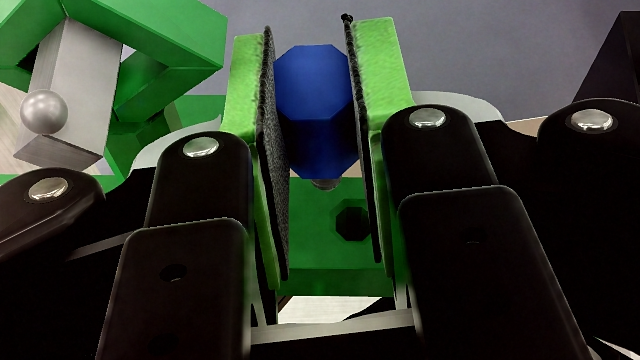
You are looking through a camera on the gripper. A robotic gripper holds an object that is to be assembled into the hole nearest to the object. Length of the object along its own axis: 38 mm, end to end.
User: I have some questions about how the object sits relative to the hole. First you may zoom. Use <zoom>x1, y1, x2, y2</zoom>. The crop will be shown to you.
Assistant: <zoom>220, 60, 420, 260</zoom>
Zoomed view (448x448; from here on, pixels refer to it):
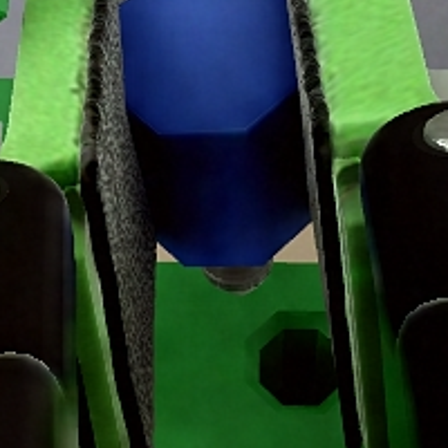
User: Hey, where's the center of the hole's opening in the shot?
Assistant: (301, 361)
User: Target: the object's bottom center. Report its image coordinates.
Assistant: (239, 278)
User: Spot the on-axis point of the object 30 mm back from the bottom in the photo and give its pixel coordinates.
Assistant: (213, 104)
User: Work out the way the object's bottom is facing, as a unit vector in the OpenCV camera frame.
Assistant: [0.08, 0.47, 0.88]
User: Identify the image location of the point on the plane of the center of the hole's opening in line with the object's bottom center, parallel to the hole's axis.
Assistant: (242, 366)
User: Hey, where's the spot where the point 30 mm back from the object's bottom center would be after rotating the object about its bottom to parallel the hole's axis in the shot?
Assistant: (234, 109)
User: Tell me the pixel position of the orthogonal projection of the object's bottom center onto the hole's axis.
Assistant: (305, 272)
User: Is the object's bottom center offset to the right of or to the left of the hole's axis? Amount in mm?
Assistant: left, 6.3 mm
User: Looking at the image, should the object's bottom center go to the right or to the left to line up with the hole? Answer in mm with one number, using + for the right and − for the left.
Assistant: 6.3
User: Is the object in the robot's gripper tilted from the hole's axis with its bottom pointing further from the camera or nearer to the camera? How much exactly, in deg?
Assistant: nearer, 0.8 deg
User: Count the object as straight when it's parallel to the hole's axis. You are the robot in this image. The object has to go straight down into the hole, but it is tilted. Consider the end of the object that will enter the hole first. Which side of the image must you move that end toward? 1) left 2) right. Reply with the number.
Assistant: 1
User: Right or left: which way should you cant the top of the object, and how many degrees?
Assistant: Right, 3.2 degrees
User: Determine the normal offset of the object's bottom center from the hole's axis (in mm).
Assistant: 6.3 mm
